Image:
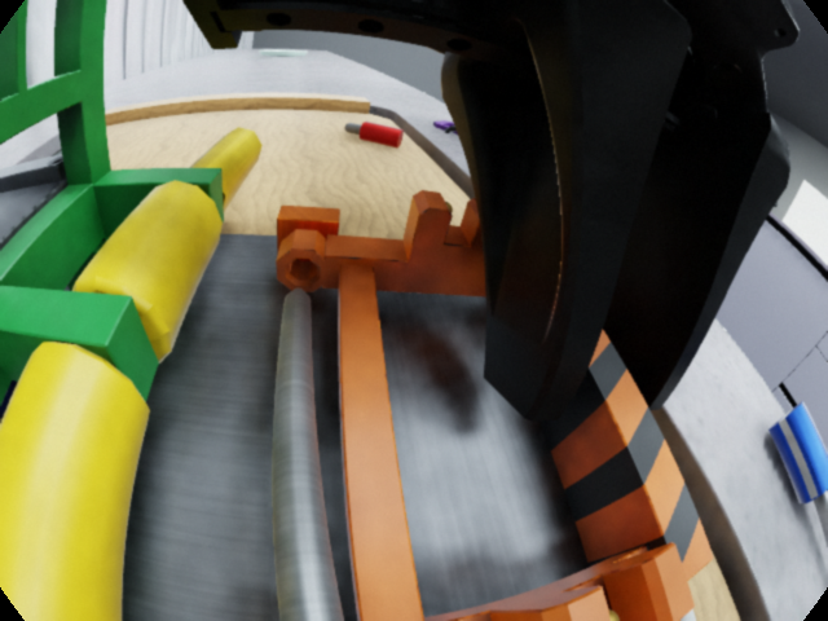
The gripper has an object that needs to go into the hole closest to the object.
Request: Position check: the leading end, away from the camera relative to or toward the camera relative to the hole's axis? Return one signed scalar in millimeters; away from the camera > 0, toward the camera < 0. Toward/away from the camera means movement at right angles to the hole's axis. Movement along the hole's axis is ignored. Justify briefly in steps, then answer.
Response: Leading end at [298, 292], hole at [302, 272]
Gap along the axis ≈ 4.8 mm
Pushed straight in, it lands at [300, 279]
Its miss has a component of 7.5 px away from the camera
Scale that way ≈ 3.23 px/mm
Offset = 7.5 / 3.23 = 2.3 mm
=> 2.3
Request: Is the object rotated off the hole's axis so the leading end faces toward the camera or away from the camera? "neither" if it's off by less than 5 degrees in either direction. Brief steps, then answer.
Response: If it were straight, the object would be seen about 41° from end-on
It's seen about 27° from end-on
Its tail end leans 41 - 27 = 14° toward the camera, so its leading end points away from the camera
=> Away
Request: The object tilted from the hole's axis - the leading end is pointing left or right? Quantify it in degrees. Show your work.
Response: Leading end at [298, 292]
50 mm back along its center line: [296, 482]
If it were straight, that would be at [283, 516]
The difference has a component of 12.2 px right
At about 7.39 px/mm, that's 12.2 / 7.39 = 1.7 mm
Its tail end leans asin(1.7 / 50) = 2° that way, so its leading end points left
=> 2 degrees left
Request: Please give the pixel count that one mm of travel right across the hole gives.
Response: 4.1
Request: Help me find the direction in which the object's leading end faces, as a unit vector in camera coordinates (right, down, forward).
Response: [-0.26, -0.49, 0.83]
